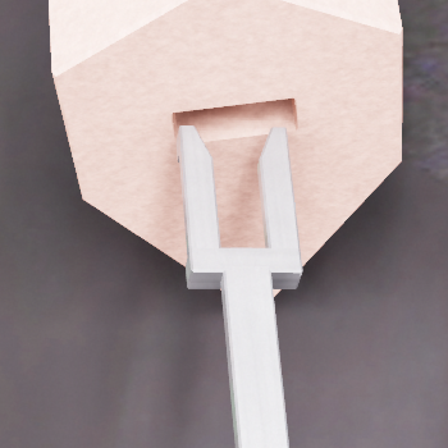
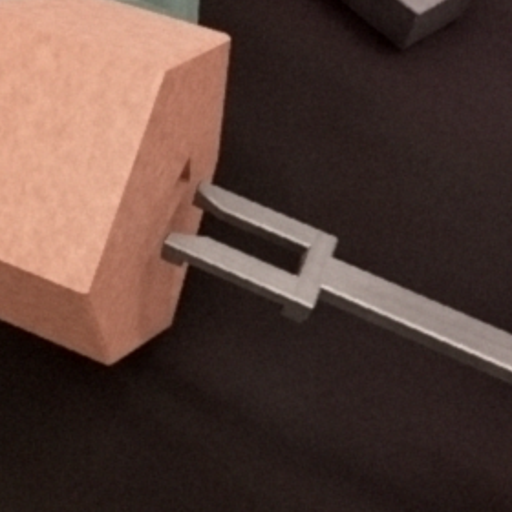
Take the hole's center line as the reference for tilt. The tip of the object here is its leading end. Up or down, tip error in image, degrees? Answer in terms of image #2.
Up 3°
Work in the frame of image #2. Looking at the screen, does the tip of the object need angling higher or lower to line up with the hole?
Lower
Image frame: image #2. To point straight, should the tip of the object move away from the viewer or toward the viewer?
away
